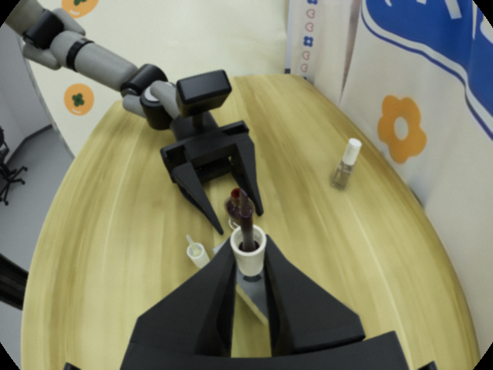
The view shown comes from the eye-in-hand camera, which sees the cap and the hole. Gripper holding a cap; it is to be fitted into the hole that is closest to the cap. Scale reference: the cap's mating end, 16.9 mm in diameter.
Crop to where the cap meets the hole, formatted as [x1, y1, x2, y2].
[200, 210, 300, 310]
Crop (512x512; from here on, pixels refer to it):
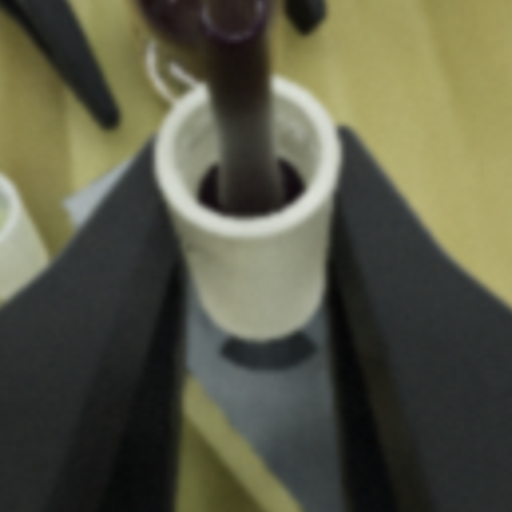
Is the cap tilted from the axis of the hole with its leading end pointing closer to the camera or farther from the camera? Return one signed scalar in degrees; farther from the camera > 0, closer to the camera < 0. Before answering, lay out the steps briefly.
If it were straight, the cap would be seen about 19° from end-on
It's seen about 17° from end-on
Its back end leans 19 - 17 = 2° closer to the camera, so its leading end points farther from the camera
So: 2
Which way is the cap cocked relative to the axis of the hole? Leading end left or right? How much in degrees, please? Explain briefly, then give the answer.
Leading end at (260, 282)
50 mm back along its center line: (242, 105)
If it were straight, that would be at (253, 91)
The difference has a component of 11.5 px left
At about 11.96 px/mm, that's 11.5 / 11.96 = 1.0 mm
Its back end leans asin(1.0 / 50) = 1° that way, so its leading end points right
So: right, 1°
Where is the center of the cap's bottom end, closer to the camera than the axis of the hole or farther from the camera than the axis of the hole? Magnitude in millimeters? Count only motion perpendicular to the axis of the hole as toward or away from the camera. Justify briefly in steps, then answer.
Leading end at (260, 282), hole at (267, 309)
Gap along the axis ≈ 6.0 mm
Pushed straight in, it lands at (261, 296)
Its miss has a component of 12.7 px farther from the camera
Scale that way ≈ 7.06 px/mm
Offset = 12.7 / 7.06 = 1.8 mm
So: farther, 1.8 mm
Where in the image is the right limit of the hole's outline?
(334, 306)
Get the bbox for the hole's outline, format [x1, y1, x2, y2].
[200, 248, 334, 371]
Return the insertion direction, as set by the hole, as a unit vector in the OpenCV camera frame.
[0.03, 0.66, 0.75]
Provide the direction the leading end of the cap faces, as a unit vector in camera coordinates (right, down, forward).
[0.05, 0.64, 0.76]
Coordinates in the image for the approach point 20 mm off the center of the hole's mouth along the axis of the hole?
(266, 257)
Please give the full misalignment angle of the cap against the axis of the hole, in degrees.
2°
